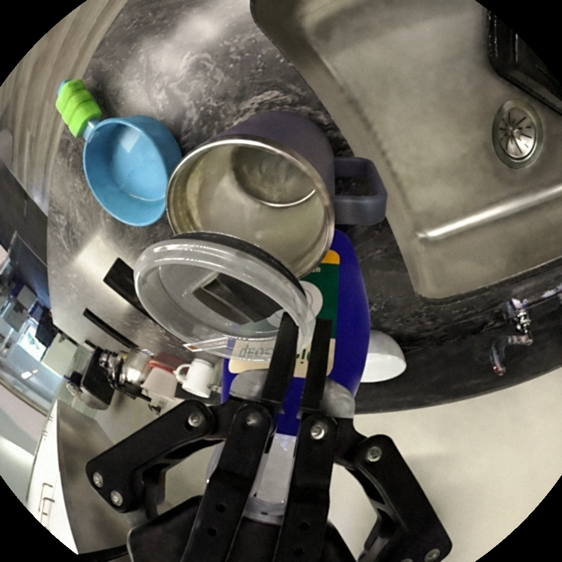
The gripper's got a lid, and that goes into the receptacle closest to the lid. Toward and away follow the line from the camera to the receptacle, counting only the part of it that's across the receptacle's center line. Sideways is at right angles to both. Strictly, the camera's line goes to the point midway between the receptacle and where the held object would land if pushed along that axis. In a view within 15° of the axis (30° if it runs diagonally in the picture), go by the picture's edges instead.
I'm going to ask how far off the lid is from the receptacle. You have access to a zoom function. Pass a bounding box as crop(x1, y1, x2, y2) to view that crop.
crop(40, 110, 390, 460)
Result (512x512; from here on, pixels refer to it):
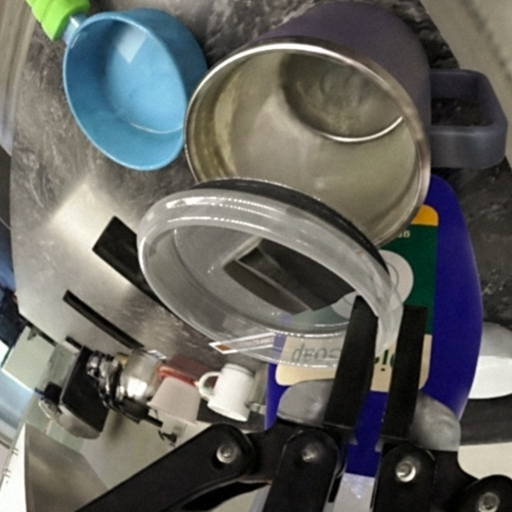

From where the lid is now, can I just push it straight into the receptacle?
Not yet. Shift the lid 7.8 mm left and 20.4 mm towards the camera. Then guide it straight in.
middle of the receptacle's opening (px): (294, 171)
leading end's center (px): (274, 266)
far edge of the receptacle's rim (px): (264, 240)
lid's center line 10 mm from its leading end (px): (264, 290)
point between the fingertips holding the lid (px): (389, 319)
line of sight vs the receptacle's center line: 41°
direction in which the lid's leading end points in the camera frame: [0.18, -0.75, 0.64]

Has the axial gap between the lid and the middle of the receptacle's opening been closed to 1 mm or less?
no
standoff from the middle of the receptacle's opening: 24.6 mm
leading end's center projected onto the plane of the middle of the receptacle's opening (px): (296, 217)
